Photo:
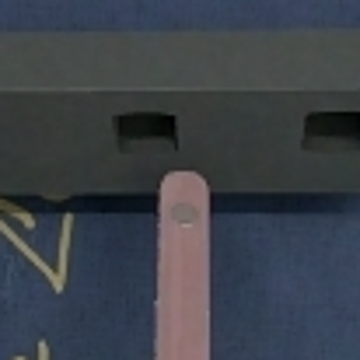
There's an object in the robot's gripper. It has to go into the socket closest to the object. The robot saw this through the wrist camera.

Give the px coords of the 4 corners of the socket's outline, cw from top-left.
(111,113), (175,112), (177,153), (117,153)
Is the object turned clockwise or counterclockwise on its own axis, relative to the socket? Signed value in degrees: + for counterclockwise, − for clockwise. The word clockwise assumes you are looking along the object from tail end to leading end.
-7
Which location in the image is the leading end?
(183,181)
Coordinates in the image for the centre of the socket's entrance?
(145,133)
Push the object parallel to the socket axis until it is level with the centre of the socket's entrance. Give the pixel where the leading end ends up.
(184,135)
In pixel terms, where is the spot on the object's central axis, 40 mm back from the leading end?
(181,325)
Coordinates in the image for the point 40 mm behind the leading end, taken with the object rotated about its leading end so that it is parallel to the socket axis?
(180,322)
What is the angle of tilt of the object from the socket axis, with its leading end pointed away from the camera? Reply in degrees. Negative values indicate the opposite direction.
-2
